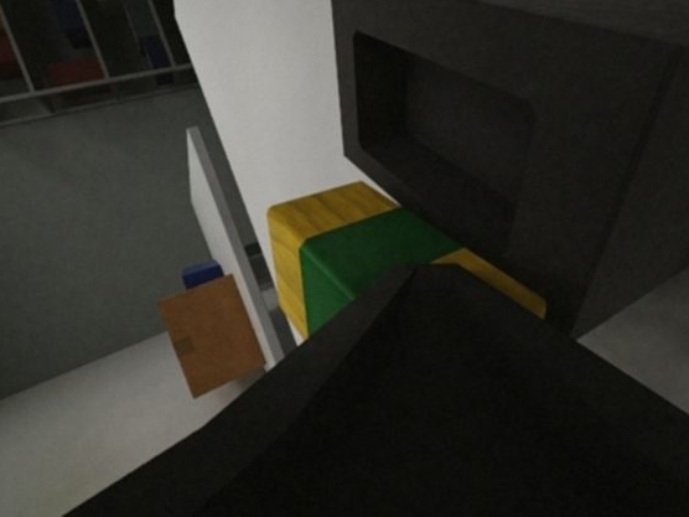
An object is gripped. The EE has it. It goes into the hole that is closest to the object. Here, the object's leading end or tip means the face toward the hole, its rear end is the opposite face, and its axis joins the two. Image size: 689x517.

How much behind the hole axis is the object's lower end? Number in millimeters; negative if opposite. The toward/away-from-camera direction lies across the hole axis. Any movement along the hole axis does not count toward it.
6
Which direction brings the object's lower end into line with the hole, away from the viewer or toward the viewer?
toward
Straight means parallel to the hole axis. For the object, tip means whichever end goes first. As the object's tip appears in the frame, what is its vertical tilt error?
Tip tilted down
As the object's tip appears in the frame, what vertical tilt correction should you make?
Tip tilted up
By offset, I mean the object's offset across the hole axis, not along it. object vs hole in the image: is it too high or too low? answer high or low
low
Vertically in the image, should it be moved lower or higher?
Higher
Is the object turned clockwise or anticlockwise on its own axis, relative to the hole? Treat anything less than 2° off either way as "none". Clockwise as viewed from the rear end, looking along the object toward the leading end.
anticlockwise
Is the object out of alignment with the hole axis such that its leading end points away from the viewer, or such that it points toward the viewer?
away
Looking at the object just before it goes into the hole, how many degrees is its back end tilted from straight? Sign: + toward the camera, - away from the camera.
+6°
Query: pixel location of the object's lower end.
[432, 281]
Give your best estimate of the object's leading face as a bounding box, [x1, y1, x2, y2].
[363, 176, 555, 418]
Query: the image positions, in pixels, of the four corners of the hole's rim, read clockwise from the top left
[352, 28], [538, 104], [504, 263], [358, 146]
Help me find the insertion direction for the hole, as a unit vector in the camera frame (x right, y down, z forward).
[0.86, -0.33, 0.39]
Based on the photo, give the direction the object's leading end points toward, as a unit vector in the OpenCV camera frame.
[0.83, -0.28, 0.48]
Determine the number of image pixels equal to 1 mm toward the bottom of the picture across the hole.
5.7
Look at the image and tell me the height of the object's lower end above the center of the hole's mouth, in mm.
5
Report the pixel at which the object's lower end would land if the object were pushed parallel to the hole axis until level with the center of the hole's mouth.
[454, 270]
